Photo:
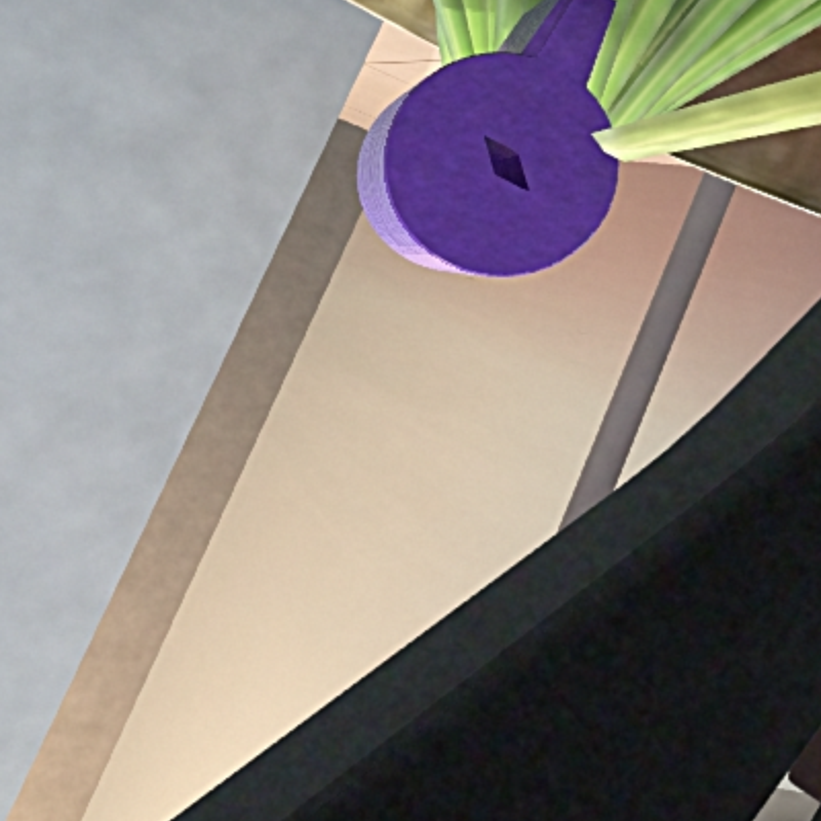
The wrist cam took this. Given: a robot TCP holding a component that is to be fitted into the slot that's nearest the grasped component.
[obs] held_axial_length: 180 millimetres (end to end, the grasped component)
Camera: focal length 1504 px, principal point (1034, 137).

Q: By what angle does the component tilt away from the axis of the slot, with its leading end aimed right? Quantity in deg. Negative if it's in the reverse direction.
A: -10

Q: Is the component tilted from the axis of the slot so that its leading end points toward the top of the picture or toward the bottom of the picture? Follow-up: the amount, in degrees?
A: 1° down
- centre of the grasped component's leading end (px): (604, 148)
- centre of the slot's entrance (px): (506, 163)
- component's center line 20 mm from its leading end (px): (703, 130)
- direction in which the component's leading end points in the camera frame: [-0.63, 0.08, 0.77]
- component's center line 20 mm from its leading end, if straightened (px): (662, 134)
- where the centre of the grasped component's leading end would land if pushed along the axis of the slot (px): (535, 164)
